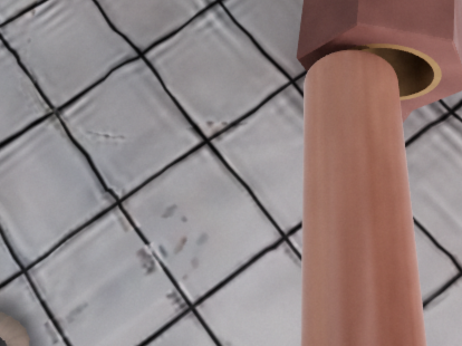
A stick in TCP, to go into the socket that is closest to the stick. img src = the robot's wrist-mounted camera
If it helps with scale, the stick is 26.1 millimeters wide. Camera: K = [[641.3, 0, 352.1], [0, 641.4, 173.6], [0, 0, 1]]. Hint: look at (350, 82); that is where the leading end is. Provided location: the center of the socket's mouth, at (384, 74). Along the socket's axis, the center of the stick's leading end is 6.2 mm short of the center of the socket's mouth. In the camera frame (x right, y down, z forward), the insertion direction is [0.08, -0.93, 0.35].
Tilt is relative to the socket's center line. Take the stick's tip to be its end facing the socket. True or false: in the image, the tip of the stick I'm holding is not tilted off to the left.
False
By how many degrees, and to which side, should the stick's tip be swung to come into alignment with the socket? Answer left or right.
6 degrees, right
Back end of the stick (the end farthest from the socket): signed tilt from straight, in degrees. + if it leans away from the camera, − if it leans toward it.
-16°
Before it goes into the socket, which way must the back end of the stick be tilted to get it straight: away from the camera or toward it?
The back end must be tilted 16° away from the camera.
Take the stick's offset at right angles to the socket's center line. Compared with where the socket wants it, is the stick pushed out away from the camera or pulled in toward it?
Pulled in
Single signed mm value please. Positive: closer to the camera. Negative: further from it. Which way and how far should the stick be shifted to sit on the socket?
-5.0
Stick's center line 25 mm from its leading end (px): (354, 152)
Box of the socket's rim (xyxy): [335, 47, 434, 97]
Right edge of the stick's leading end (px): (397, 82)
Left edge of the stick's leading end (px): (304, 82)
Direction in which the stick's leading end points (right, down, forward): [-0.04, -0.80, 0.60]
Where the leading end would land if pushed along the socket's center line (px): (352, 63)
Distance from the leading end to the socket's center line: 10.6 mm
